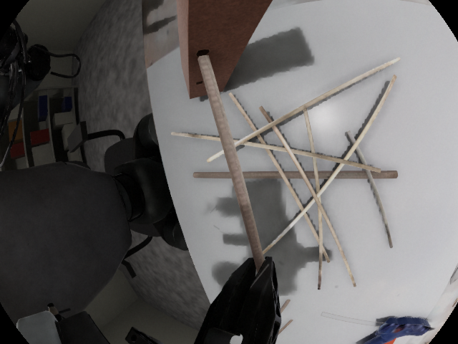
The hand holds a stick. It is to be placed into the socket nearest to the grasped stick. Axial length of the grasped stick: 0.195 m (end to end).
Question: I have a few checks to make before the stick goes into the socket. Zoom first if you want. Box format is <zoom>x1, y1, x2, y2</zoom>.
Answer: <zoom>150, 30, 250, 130</zoom>
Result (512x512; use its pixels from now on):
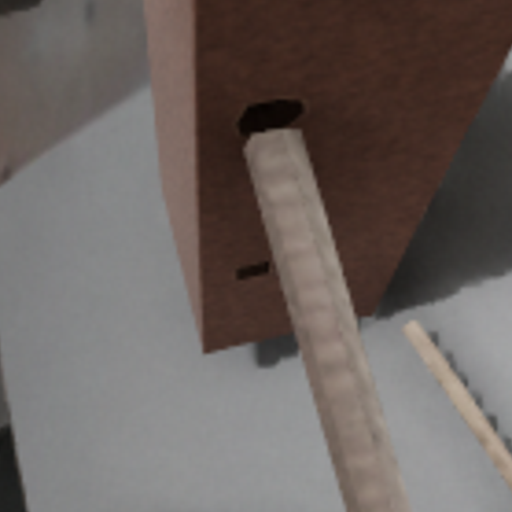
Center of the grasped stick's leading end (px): (272, 144)
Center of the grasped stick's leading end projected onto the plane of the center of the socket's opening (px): (269, 131)
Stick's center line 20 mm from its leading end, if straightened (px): (317, 301)
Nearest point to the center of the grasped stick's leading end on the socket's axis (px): (274, 130)

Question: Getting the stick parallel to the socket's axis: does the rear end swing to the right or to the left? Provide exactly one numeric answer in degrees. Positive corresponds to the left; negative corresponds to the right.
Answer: 0
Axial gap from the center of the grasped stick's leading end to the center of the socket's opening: 2 mm
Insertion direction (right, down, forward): [-0.26, -0.95, -0.14]
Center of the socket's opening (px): (270, 117)
